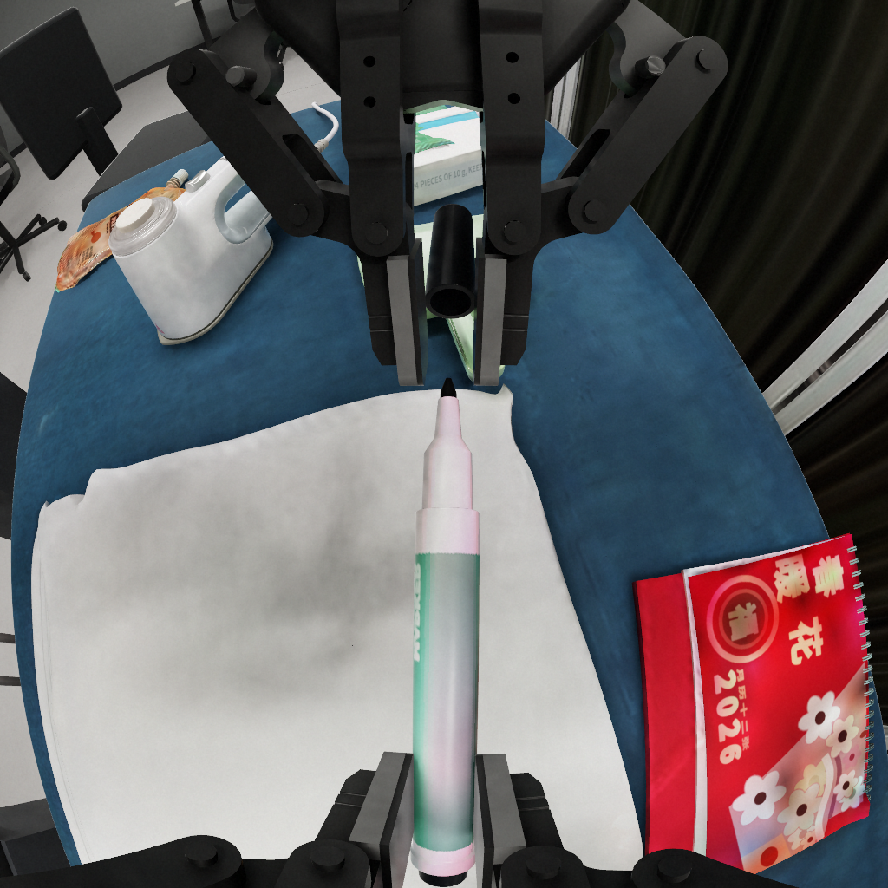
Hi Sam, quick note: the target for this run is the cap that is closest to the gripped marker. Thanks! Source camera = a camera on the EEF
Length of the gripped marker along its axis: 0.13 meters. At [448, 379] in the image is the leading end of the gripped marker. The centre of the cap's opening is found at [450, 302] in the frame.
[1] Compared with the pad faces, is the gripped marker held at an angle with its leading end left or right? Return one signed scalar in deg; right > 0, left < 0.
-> 0.2

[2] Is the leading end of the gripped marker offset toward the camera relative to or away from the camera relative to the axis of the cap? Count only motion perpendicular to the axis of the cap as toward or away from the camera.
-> toward

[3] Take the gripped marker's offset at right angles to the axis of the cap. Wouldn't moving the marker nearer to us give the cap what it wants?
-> No

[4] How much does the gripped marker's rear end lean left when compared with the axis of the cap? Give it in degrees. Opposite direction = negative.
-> -1.2

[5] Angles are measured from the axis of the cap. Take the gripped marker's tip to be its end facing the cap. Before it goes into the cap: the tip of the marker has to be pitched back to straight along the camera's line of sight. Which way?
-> Away from the lens

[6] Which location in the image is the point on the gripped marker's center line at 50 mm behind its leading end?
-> [446, 580]

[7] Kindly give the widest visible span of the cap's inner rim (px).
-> 41 px

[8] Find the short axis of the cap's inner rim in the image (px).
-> 27 px

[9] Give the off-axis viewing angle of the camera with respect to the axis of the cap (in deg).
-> 47.7°

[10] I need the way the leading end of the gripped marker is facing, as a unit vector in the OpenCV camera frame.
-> [0.01, -0.95, 0.30]

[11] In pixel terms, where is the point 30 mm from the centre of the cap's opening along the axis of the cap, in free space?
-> [448, 386]

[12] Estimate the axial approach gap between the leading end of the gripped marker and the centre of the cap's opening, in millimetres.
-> 31.1 mm

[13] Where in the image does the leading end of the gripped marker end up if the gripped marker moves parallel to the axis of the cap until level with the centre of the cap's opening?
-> [451, 290]

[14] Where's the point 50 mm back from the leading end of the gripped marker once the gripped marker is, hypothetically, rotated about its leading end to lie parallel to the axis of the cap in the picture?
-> [442, 579]
